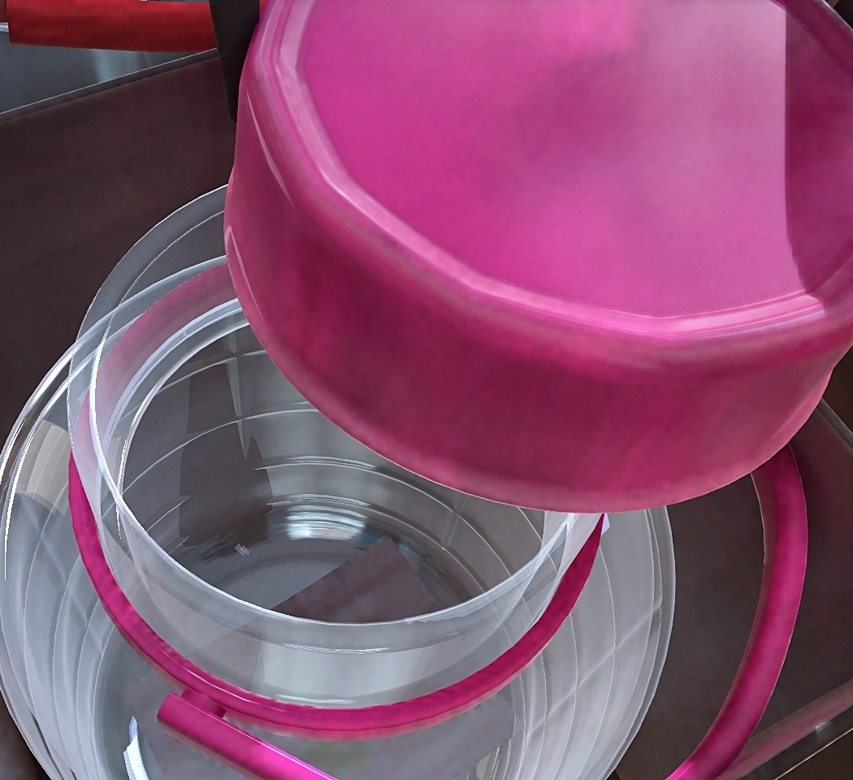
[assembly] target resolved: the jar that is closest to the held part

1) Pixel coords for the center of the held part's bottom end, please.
(531, 242)
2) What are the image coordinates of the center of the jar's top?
(348, 375)
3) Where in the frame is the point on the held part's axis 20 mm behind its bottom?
(563, 160)
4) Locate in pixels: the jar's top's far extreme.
(406, 168)
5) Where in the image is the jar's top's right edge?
(625, 441)
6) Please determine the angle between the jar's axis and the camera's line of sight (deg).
30
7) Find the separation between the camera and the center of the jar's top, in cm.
19.3 cm
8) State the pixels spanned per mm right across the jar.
5.6
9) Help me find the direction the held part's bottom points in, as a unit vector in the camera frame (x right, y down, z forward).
[-0.12, 0.56, 0.82]
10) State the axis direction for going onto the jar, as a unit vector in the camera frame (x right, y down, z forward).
[-0.05, 0.49, 0.87]
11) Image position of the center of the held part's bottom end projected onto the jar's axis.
(352, 341)
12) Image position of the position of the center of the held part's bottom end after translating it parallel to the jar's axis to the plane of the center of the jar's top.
(519, 279)
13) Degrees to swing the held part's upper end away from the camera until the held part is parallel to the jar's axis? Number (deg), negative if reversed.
-6
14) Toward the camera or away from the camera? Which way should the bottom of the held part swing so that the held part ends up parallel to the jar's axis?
Away
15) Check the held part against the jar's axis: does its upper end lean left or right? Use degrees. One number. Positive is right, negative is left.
3
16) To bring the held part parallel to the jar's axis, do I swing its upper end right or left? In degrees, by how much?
3 deg left
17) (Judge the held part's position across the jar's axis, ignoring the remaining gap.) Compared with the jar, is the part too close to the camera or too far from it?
Too far
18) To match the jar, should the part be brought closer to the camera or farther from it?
Closer
